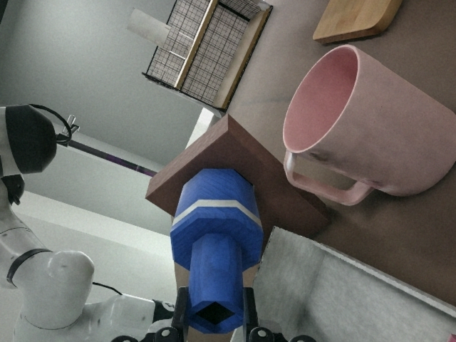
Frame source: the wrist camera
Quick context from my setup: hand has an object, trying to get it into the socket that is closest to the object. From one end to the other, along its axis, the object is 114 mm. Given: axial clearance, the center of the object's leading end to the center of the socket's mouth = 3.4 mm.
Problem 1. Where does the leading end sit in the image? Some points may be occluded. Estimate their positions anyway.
(218, 196)
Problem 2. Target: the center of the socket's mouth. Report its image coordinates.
(218, 196)
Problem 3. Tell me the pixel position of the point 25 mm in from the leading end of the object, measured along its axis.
(217, 215)
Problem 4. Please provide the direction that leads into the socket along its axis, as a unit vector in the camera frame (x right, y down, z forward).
[-0.01, -0.63, 0.78]
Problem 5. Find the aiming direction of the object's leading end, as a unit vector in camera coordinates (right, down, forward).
[-0.01, -0.56, 0.83]
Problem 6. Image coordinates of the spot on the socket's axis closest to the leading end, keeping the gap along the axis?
(218, 199)
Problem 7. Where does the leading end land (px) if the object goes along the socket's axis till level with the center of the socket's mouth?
(218, 193)
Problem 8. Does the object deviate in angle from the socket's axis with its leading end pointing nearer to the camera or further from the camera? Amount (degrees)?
4.6° further
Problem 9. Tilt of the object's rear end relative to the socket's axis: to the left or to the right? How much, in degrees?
0.1° right
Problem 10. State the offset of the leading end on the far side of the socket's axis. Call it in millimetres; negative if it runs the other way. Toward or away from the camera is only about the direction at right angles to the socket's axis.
-3.3
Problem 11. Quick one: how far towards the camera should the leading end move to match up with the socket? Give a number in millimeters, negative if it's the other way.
-3.3
